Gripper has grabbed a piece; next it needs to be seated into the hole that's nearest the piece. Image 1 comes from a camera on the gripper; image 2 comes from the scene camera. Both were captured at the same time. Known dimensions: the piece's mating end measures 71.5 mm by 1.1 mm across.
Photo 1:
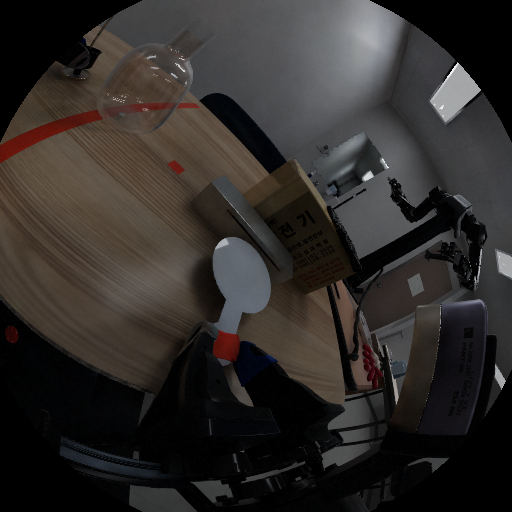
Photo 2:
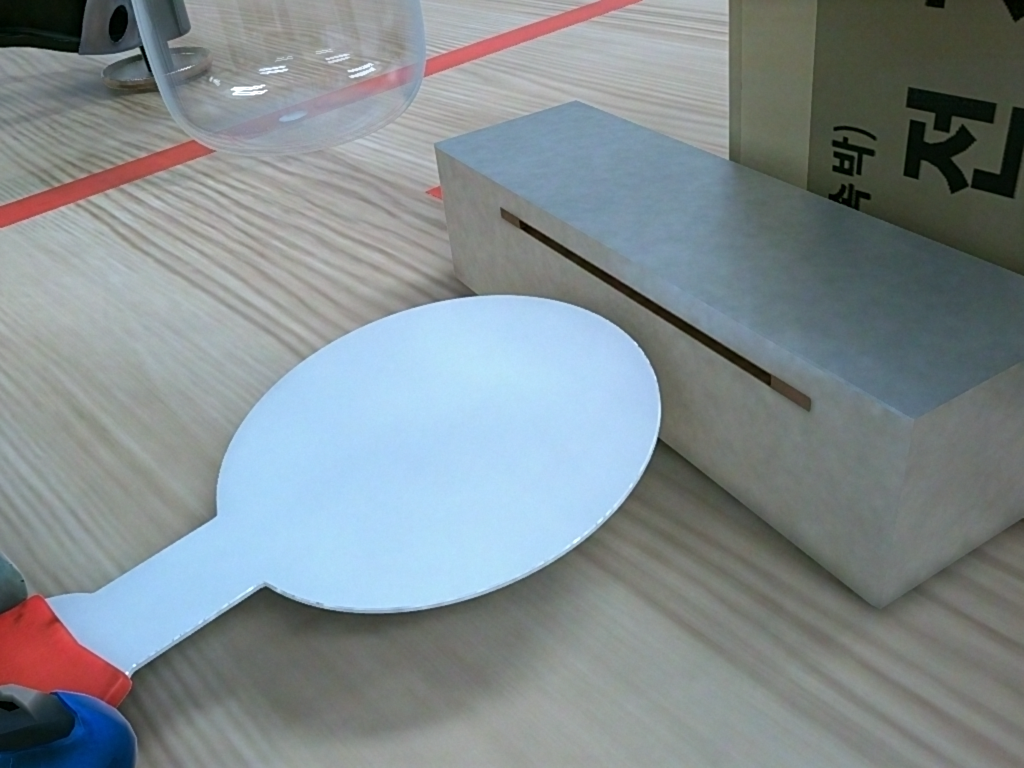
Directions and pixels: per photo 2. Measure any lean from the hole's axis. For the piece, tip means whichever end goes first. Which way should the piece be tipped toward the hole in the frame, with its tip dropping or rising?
dropping

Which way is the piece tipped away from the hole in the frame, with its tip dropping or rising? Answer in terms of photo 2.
rising

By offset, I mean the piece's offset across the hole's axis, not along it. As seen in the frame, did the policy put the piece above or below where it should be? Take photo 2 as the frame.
Below

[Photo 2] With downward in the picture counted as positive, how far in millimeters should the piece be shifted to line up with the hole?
-3 mm

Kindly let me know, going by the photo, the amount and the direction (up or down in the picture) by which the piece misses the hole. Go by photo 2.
Down, 3 mm
